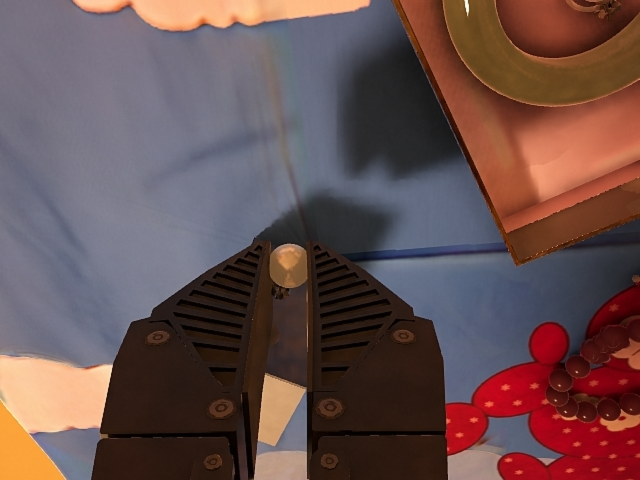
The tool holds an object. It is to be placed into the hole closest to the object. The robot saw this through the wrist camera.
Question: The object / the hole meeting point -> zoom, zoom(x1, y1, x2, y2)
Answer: zoom(160, 220, 350, 410)
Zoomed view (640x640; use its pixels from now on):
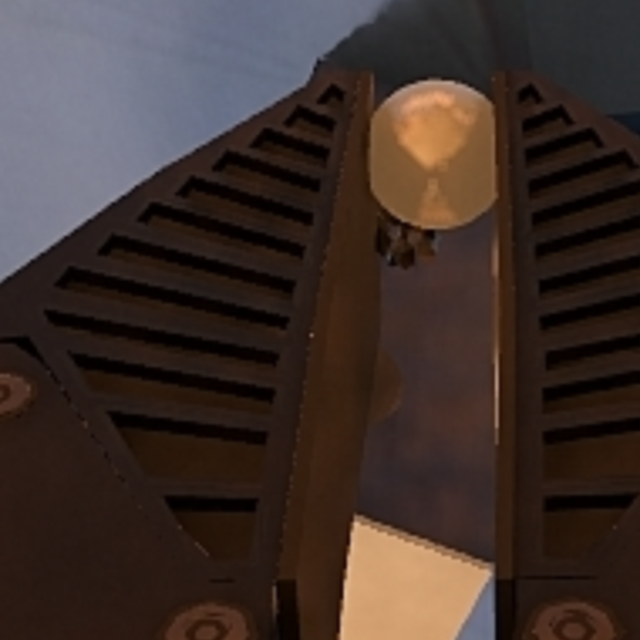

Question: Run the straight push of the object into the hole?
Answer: Not yet. Tilt the object's tail end 4.8° further from the camera, pivoting on its leading end. Move the object 4.0 mm further from the camera. Then slide it straight in.
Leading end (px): (391, 264)
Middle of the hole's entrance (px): (339, 373)
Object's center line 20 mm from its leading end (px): (453, 114)
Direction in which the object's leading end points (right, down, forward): [-0.33, 0.74, 0.59]
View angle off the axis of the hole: 46.6°
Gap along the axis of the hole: 19.4 mm
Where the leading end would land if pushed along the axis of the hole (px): (331, 400)
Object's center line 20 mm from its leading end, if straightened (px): (460, 105)
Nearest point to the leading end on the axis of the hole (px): (397, 238)
